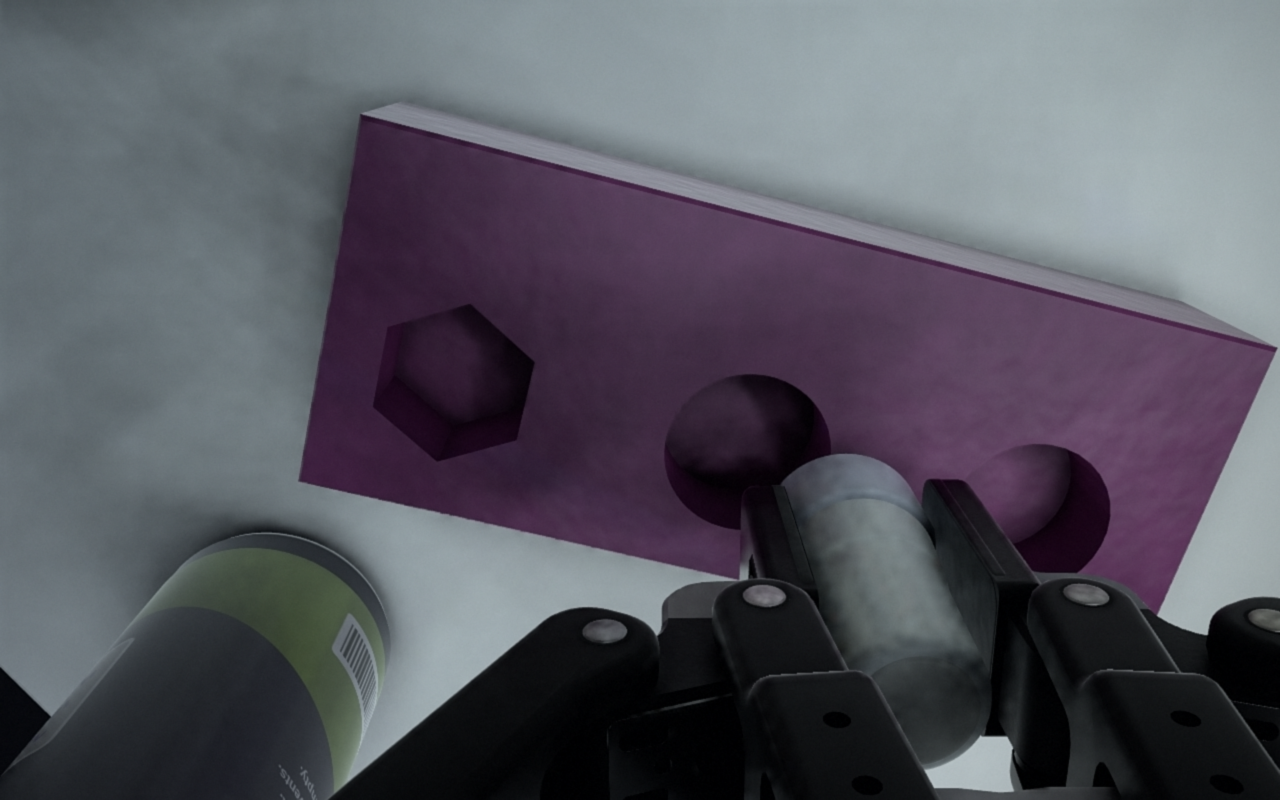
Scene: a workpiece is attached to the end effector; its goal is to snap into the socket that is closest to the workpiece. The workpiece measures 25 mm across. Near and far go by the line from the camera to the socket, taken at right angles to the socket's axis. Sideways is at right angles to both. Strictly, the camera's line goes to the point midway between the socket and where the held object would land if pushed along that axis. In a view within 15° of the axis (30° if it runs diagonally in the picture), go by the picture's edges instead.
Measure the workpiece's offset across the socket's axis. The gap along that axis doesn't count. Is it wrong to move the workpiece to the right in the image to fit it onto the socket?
Yes
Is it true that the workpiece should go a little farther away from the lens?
No
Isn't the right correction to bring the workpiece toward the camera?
Yes
